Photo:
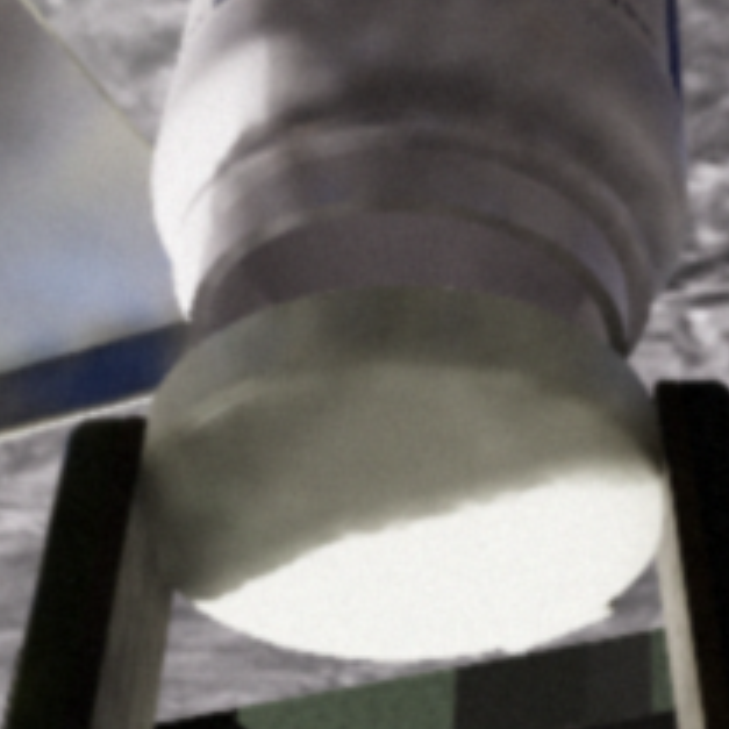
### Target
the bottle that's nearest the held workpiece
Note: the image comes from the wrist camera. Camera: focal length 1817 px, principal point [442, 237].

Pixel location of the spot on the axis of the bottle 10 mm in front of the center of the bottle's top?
[397, 446]

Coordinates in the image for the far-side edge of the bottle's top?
[395, 475]

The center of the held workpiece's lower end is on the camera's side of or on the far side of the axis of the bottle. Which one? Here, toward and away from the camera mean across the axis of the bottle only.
Far side

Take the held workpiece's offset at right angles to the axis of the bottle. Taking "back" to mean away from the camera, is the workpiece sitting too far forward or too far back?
too far back

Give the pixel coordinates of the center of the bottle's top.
[407, 349]

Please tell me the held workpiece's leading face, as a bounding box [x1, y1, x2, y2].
[141, 283, 661, 589]

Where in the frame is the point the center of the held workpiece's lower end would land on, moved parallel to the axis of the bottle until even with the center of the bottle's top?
[408, 382]

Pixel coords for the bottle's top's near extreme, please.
[421, 199]

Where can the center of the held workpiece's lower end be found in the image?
[402, 452]

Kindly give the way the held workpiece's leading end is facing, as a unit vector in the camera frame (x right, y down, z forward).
[-0.02, -0.74, 0.68]

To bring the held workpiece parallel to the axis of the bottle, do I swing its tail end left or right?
Left

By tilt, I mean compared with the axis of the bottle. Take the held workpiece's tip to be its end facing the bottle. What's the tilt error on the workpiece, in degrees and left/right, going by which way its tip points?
4.8° left
